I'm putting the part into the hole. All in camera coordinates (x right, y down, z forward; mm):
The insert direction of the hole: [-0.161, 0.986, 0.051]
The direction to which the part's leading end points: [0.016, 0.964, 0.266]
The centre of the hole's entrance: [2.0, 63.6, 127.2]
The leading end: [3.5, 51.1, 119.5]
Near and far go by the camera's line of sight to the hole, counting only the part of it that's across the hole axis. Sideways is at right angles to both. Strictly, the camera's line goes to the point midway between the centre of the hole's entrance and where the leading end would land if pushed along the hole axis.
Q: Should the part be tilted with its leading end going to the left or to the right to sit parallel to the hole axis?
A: left
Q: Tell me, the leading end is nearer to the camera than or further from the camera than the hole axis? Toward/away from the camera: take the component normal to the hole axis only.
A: nearer
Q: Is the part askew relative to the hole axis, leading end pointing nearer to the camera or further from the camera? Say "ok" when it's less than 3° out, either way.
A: further
